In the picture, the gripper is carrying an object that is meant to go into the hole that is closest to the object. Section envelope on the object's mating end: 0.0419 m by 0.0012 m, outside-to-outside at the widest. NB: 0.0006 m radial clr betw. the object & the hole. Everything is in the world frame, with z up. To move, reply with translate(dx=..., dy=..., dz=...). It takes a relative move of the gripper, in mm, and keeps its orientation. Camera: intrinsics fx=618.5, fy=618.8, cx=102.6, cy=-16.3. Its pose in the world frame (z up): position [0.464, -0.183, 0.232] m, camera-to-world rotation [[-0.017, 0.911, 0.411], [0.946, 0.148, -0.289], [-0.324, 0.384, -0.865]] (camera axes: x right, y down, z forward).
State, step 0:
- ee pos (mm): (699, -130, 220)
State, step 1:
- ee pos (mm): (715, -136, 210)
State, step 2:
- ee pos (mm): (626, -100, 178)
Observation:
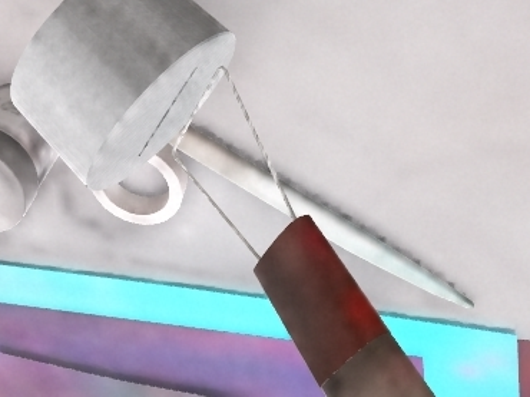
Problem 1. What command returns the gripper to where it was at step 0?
translate(dx=73, dy=-30, dz=42)
